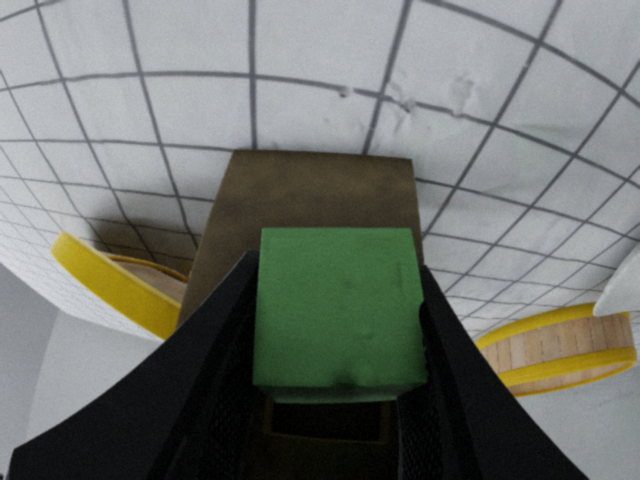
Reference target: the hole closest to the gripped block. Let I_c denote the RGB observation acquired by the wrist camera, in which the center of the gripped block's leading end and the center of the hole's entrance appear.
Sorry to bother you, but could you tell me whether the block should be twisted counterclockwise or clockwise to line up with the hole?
Clockwise
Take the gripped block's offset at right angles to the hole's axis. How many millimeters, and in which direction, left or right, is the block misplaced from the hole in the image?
1.6 mm, right
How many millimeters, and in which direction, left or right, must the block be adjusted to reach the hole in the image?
1.6 mm, left
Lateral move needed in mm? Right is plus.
-1.6 mm
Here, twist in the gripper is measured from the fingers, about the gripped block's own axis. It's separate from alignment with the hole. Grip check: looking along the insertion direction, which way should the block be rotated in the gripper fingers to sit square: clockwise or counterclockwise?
Clockwise
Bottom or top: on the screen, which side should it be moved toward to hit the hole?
bottom
